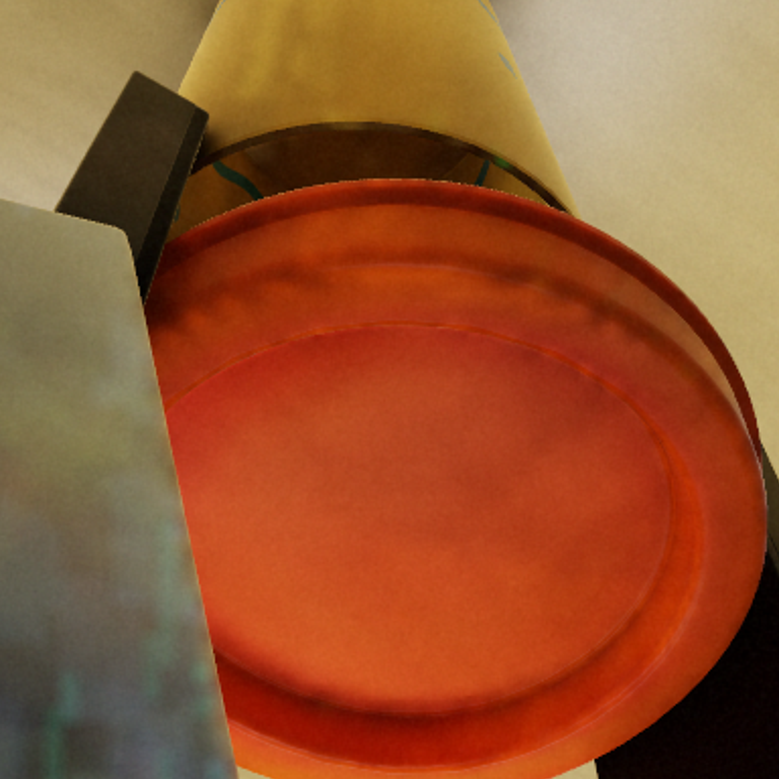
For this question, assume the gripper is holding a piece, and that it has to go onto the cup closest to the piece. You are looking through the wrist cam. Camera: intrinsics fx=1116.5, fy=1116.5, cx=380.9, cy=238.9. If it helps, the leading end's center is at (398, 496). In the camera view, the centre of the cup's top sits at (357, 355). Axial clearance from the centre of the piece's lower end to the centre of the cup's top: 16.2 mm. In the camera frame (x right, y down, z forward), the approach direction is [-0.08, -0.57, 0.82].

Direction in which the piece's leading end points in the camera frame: [-0.02, -0.50, 0.86]
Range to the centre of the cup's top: 9.6 cm
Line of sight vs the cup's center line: 41 degrees
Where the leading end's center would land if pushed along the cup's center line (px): (380, 353)
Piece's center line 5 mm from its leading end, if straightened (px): (405, 550)
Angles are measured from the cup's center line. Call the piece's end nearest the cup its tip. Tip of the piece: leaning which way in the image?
Right
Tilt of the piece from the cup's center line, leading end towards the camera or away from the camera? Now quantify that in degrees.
Away, 5 degrees
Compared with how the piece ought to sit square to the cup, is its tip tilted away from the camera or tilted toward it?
Away from the camera
